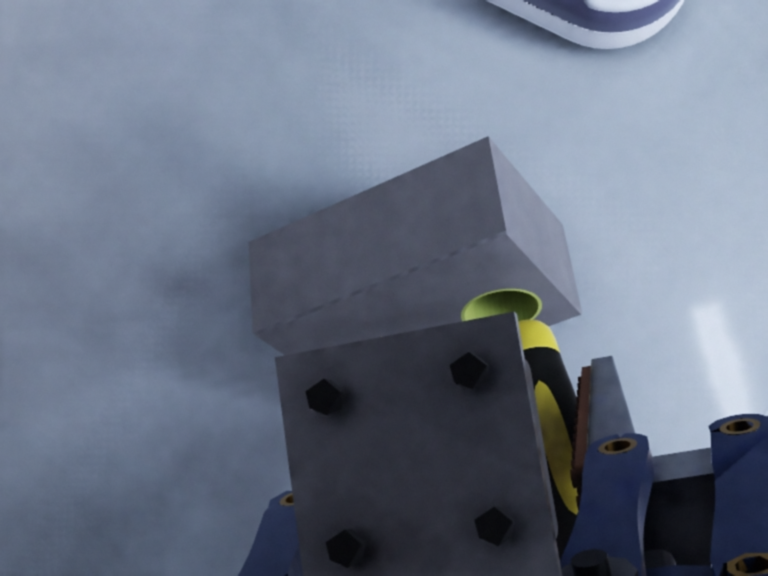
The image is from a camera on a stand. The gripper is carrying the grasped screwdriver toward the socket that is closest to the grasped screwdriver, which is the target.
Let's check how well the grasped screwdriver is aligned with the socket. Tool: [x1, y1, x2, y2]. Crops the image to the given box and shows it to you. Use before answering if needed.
[360, 170, 720, 530]
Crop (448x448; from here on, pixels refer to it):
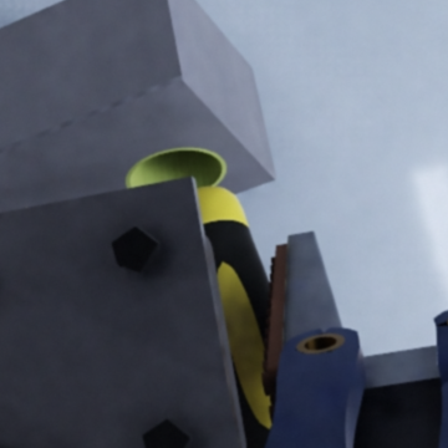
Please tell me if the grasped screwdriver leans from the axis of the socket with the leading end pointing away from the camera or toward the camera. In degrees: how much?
away, 1°
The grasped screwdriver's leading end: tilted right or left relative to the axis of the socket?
left
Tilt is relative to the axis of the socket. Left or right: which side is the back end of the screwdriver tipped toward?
Right
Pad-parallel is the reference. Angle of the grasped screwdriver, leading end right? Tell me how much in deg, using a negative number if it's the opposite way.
-7
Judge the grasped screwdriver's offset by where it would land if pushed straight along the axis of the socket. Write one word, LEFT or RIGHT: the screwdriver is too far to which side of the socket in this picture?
RIGHT
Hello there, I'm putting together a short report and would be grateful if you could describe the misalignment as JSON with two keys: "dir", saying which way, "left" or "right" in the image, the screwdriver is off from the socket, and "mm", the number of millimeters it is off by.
{"dir": "right", "mm": 3.8}
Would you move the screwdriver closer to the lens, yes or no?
No
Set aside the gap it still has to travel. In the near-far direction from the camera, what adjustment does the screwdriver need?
Move it farther from the camera.
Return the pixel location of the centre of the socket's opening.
(176, 175)
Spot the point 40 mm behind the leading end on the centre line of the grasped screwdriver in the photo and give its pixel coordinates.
(255, 396)
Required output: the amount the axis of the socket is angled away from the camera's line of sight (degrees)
59°
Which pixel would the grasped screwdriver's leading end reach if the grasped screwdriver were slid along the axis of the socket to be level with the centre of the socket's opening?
(193, 155)
